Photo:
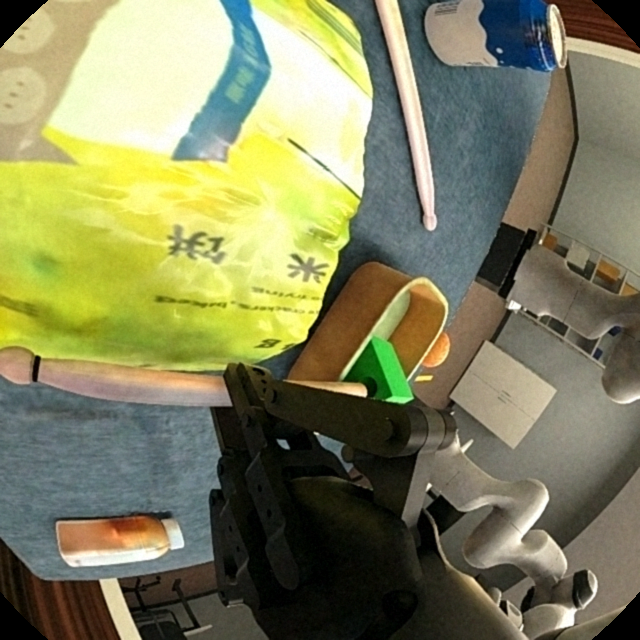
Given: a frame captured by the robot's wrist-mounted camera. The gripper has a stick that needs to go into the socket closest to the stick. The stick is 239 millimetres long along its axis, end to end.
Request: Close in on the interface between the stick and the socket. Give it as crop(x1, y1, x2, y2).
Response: crop(310, 340, 410, 440)
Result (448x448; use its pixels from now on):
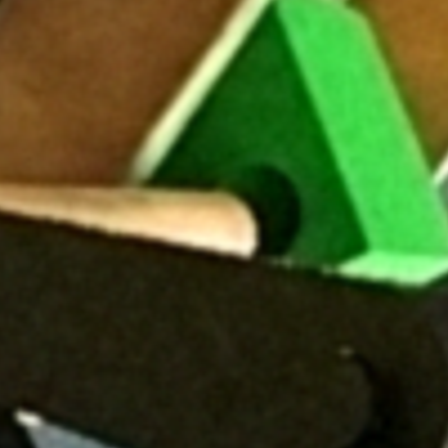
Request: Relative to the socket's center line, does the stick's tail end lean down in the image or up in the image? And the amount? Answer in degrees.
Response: Down, 4.6°
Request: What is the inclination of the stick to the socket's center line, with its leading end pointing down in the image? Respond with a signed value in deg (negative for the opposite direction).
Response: -4.6
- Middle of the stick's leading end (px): [229, 233]
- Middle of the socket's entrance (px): [252, 216]
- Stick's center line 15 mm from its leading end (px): [184, 234]
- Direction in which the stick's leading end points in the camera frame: [0.64, 0.19, 0.74]
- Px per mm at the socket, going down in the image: 5.2
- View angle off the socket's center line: 30.3°
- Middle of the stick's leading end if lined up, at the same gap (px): [237, 214]
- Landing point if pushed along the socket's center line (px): [245, 235]
